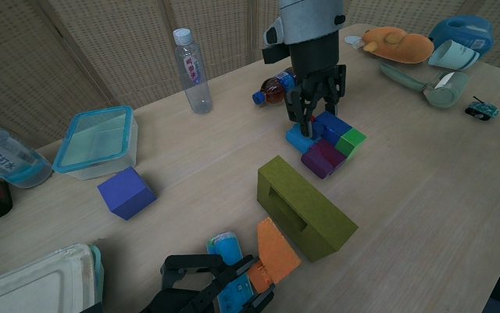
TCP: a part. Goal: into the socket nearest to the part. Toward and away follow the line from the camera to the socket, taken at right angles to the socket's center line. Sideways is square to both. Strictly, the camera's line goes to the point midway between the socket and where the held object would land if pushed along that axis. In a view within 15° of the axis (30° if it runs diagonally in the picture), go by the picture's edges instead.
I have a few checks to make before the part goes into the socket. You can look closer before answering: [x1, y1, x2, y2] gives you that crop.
[240, 160, 370, 290]
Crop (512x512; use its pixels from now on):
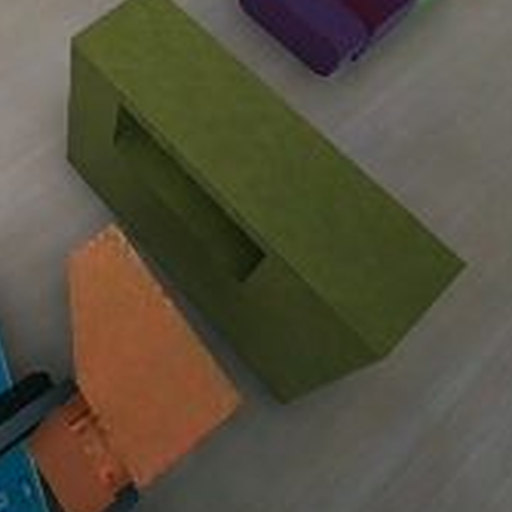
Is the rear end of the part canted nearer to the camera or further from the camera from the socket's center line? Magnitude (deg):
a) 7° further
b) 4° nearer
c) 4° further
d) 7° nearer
a
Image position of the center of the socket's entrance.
[180, 193]
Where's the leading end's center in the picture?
[170, 309]
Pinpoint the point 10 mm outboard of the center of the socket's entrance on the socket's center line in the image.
[159, 211]
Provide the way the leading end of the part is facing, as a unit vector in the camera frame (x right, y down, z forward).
[0.82, -0.53, 0.22]
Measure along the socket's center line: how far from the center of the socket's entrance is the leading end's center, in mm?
27 mm
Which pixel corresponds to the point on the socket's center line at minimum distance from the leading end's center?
[122, 243]
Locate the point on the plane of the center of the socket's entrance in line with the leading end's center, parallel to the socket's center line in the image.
[227, 255]
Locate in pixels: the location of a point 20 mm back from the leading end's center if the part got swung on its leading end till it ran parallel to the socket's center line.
[124, 352]
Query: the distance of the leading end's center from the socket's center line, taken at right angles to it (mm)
25
